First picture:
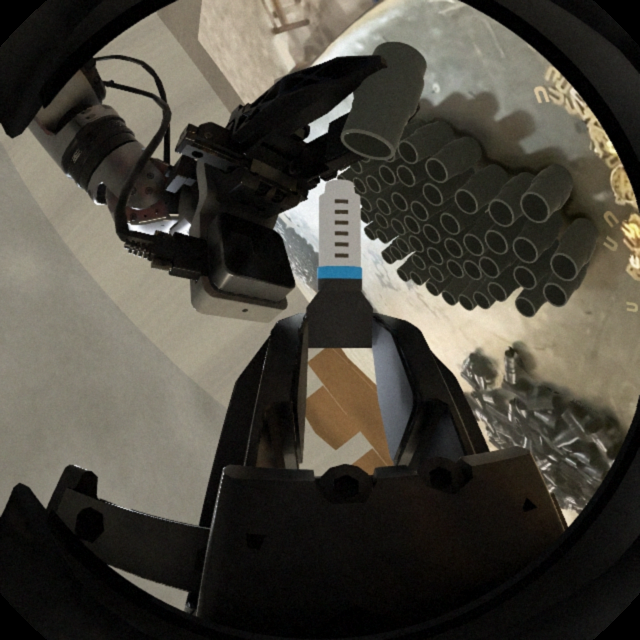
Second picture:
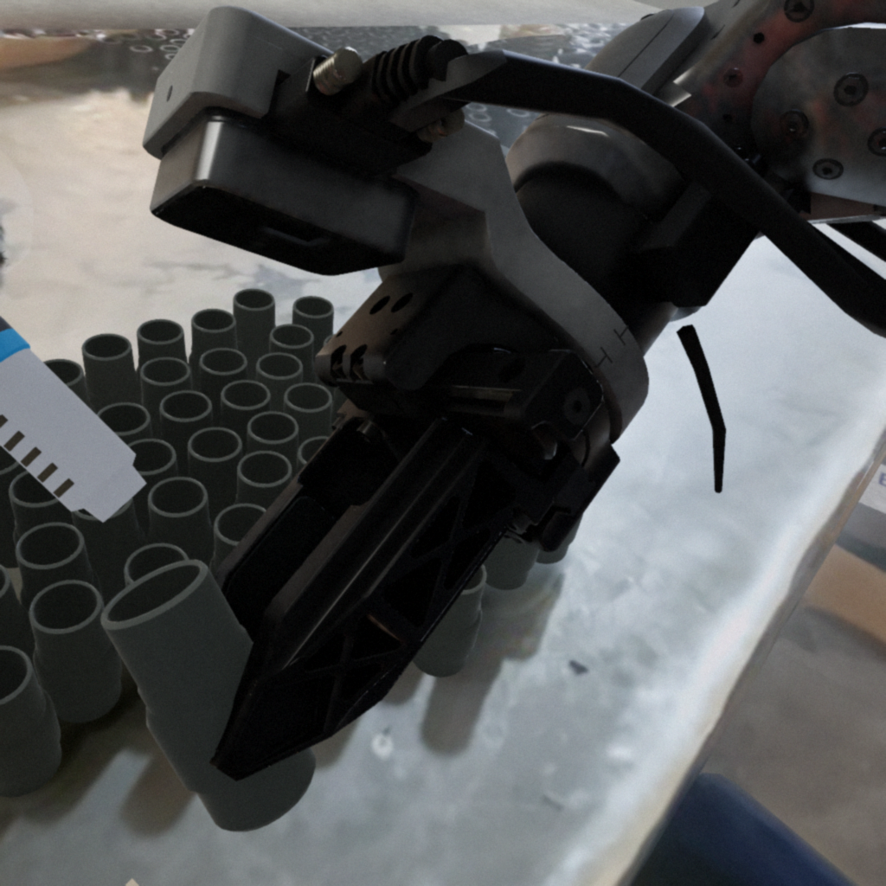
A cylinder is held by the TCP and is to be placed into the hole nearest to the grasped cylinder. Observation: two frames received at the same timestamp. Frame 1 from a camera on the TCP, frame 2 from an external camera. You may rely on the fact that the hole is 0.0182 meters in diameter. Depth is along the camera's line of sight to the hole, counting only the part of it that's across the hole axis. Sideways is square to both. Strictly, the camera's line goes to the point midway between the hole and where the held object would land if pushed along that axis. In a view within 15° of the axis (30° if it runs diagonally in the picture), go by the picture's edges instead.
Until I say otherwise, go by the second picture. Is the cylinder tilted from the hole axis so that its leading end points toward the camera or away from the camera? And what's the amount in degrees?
toward, 12 degrees

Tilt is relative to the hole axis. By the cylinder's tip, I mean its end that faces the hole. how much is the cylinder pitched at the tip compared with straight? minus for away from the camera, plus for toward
+12°

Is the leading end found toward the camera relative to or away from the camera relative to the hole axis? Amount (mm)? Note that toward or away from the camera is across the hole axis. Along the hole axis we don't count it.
toward, 3.0 mm

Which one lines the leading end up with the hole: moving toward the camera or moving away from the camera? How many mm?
away, 3.0 mm

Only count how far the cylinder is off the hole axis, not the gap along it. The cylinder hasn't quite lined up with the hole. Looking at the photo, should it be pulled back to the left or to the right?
It should be pulled back to the left.

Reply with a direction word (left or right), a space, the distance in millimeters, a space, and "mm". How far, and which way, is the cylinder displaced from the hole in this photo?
right 3.4 mm
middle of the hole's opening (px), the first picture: (366, 146)
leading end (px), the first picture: (339, 184)
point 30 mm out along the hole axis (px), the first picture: (340, 218)
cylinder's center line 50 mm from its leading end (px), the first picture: (339, 324)
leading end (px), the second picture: (125, 502)
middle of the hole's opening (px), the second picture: (153, 590)
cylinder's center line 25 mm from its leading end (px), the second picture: (17, 398)
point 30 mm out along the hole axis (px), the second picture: (71, 451)
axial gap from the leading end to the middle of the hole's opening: 18.1 mm
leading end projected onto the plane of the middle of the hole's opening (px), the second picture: (172, 585)
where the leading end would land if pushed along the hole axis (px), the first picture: (355, 142)
